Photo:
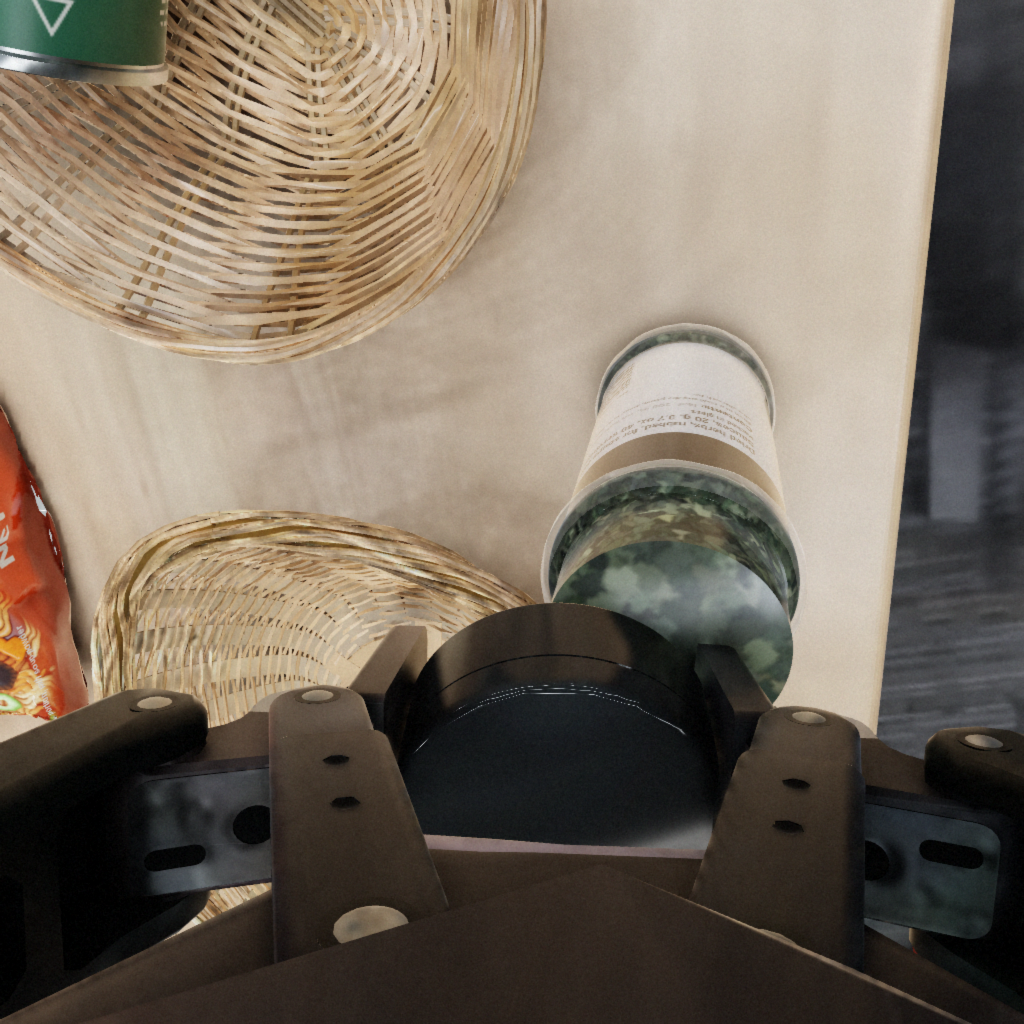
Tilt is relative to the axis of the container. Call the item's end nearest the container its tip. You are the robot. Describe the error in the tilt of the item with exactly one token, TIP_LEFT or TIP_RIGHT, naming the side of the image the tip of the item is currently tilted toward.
TIP_LEFT
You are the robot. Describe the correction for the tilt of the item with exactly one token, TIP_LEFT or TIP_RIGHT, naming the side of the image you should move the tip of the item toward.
TIP_RIGHT
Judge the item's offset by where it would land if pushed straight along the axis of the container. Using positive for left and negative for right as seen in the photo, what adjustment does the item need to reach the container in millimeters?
-15.6 mm
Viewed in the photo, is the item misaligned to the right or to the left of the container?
Left
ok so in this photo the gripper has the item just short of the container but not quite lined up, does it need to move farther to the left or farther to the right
farther to the right
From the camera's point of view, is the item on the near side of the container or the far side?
The far side.
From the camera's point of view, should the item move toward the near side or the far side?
Toward the near side.
